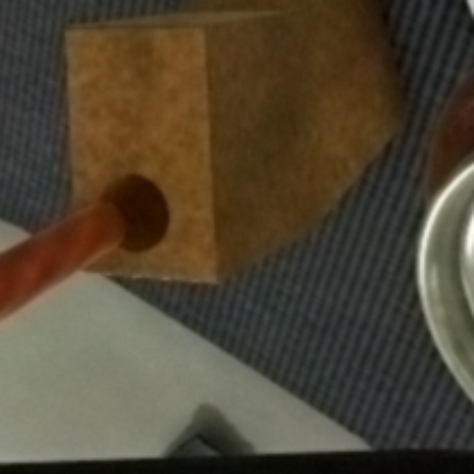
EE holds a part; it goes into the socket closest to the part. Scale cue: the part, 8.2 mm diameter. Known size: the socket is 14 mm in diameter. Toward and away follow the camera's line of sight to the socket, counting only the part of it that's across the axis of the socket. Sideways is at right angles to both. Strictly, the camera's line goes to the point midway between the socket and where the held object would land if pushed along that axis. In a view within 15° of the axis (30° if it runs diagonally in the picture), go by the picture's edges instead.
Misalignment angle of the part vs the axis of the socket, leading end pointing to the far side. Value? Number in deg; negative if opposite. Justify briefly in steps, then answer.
Leading end at [103, 225]
30 mm back along its center line: [48, 257]
If it were straight, that would be at [19, 259]
The difference has a component of 26.7 px to the near side
At about 5.42 px/mm, that's 26.7 / 5.42 = 4.9 mm
Its rear end leans asin(4.9 / 30) = 9° that way, so its leading end points to the far side
=> +9
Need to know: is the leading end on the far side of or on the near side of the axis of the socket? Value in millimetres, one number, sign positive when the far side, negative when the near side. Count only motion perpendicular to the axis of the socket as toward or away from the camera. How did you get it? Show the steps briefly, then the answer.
Leading end at [103, 225], socket at [133, 213]
Gap along the axis ≈ 7.9 mm
Pushed straight in, it lands at [123, 218]
Its miss has a component of 11.5 px to the far side
Scale that way ≈ 4.9 px/mm
Offset = 11.5 / 4.9 = 2.3 mm
=> +2.3
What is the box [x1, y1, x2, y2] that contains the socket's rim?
[98, 173, 169, 252]
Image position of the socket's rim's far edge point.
[101, 225]
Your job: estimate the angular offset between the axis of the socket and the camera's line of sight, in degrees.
27°
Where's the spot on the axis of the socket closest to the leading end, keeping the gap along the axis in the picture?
[114, 220]
